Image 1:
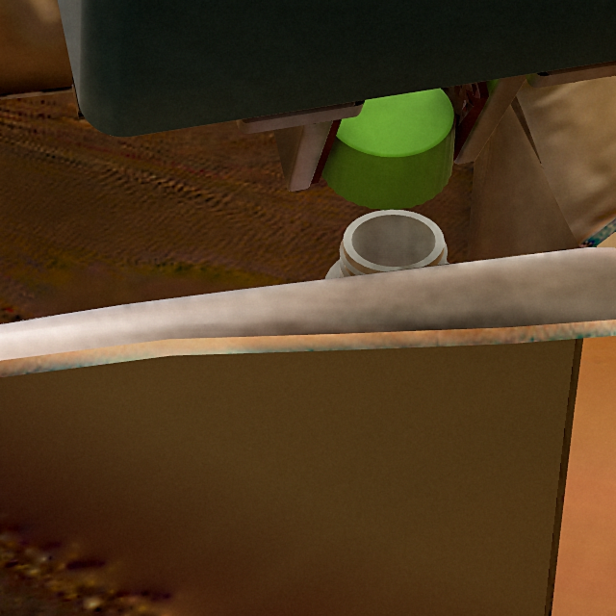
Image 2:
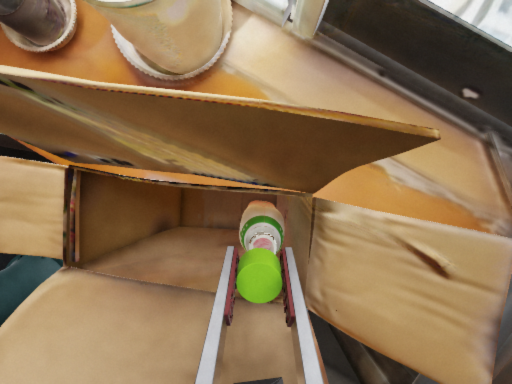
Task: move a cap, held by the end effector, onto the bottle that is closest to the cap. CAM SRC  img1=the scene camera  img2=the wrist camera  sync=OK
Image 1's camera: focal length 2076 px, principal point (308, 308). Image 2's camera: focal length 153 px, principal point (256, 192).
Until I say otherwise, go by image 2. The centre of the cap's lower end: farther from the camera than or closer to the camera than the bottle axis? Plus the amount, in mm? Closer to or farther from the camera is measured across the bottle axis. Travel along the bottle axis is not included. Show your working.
Image 2: leading end at (259, 267), bottle at (262, 248)
Image 1: leading end at (385, 162), bottle at (393, 240)
Let g be the gap along the axis, d the offset away from image 2's camera, and s the offset to the right in image 2
s ≈ -3.5 mm
In image 2 it looks 12.7 mm out along the axis: 0.37 g + 0.93 d + 0.03 s = 12.7
In image 1 it looks 18.2 mm out along the axis: 0.78 g - 0.58 d + 0.21 s = 18.2
Solving: g = 26.6 mm, d = 3.2 mm
Answer: Farther, 3.2 mm
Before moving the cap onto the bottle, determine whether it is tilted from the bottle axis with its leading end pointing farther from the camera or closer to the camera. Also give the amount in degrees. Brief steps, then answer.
Leading end at (259, 267)
10 mm back along its center line: (259, 276)
If it were straight, that would be at (259, 274)
The difference has a component of 2.0 px farther from the camera
At about 1.45 px/mm, that's 2.0 / 1.45 = 1.4 mm
Its back end leans asin(1.4 / 10) = 8° that way, so its leading end points closer to the camera
Answer: Closer, 8 degrees
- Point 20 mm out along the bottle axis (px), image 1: (394, 174)
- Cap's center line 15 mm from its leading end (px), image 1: (389, 115)
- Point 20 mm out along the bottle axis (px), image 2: (263, 259)
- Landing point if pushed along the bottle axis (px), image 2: (259, 252)
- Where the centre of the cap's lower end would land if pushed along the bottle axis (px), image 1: (384, 250)
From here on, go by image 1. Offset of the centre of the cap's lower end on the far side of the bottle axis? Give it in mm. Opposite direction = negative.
-4.1
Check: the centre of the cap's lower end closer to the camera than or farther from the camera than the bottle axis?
Closer
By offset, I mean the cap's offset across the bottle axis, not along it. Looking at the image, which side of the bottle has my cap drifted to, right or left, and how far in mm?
Left, 2.2 mm
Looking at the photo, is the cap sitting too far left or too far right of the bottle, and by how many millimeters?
Too far left, 2.2 mm
